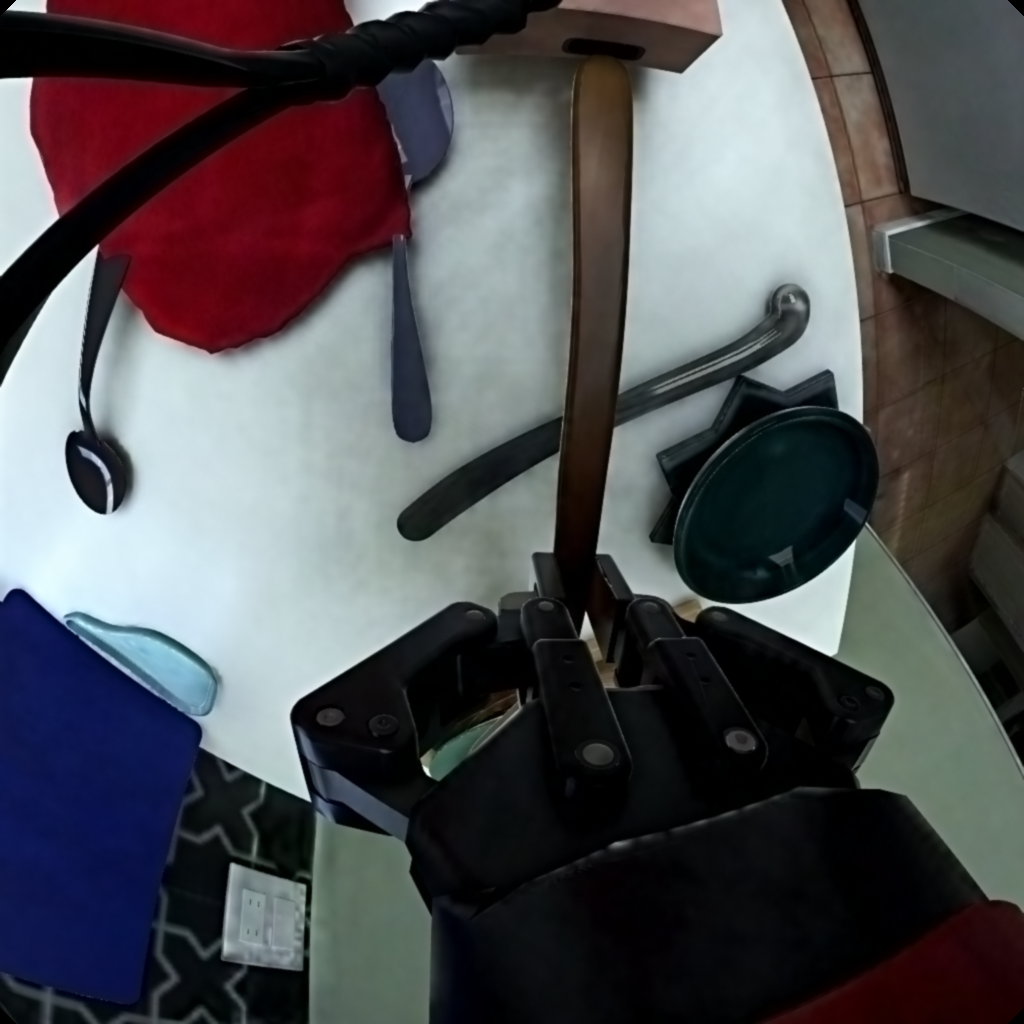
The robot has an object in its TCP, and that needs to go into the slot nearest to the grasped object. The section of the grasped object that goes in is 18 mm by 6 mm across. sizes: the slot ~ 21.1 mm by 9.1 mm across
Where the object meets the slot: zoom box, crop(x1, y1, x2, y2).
crop(460, 0, 730, 270)
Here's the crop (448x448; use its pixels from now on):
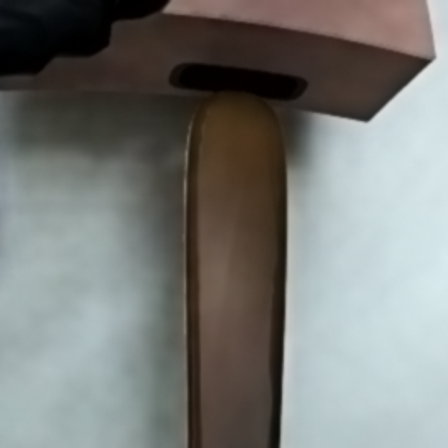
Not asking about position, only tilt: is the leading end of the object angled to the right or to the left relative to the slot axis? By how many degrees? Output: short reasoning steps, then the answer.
Leading end at [238, 94]
50 mm back along its center line: [230, 328]
If it were straight, that would be at [249, 330]
The difference has a component of 19.6 px to the left
At about 5.73 px/mm, that's 19.6 / 5.73 = 3.4 mm
Its rear end leans asin(3.4 / 50) = 4° that way, so its leading end points to the right
So: 4° right
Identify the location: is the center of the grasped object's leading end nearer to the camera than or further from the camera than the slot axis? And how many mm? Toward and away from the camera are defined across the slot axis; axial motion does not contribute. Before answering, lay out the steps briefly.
Leading end at [238, 94], slot at [238, 81]
Gap along the axis ≈ 1.0 mm
Pushed straight in, it lands at [238, 90]
Its miss has a component of 8.7 px further from the camera
Scale that way ≈ 2.46 px/mm
Offset = 8.7 / 2.46 = 3.5 mm
So: 3.5 mm further
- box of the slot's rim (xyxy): [179, 65, 297, 97]
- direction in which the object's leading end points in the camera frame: [0.05, -0.92, -0.39]
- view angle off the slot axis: 59°
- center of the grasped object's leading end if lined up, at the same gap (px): [238, 85]
